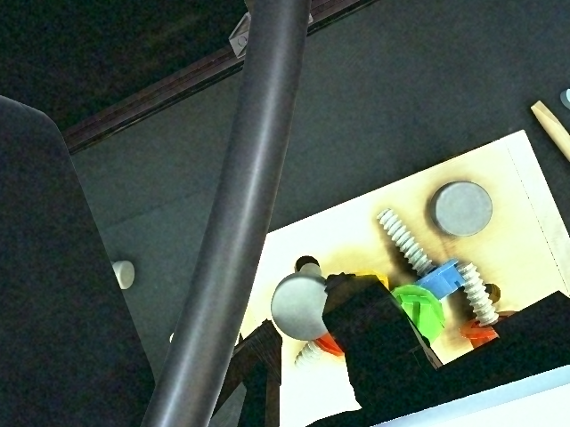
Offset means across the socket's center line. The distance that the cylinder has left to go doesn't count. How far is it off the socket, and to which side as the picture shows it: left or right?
2.6 mm to the right

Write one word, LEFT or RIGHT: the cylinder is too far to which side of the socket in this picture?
RIGHT

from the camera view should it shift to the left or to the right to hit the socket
to the left

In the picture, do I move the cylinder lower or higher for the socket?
Move it higher in the picture.

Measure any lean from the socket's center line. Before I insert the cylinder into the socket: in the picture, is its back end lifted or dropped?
Dropped

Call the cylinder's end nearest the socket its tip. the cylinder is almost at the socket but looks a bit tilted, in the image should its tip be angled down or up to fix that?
its tip should be angled down.

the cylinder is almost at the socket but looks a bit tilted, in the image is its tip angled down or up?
its tip is angled up.
